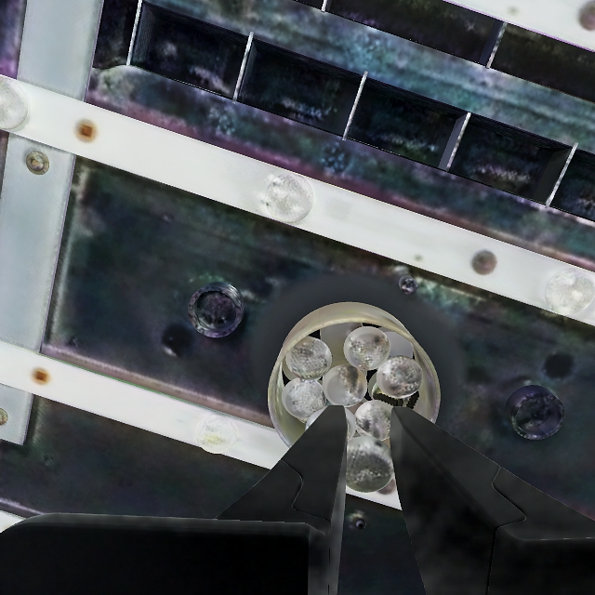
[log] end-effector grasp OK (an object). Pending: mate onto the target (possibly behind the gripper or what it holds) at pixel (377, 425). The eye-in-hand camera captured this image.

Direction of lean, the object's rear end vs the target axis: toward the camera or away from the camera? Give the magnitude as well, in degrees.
toward, 1.9°
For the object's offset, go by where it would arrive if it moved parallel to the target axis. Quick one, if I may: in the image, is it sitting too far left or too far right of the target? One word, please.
left
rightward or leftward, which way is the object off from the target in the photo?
leftward
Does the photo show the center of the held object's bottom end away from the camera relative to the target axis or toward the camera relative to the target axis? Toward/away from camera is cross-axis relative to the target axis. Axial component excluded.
toward
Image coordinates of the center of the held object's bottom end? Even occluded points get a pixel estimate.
(365, 462)
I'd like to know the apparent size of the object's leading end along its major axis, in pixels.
61 px
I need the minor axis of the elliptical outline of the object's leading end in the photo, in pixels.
53 px
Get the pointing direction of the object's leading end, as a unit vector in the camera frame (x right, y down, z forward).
[0.07, -0.22, 0.97]
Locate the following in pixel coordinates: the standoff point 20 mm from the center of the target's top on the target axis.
(386, 461)
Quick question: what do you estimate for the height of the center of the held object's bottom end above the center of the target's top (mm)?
34.6 mm
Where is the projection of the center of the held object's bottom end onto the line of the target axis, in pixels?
(394, 496)
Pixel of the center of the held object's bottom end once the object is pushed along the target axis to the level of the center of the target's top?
(354, 398)
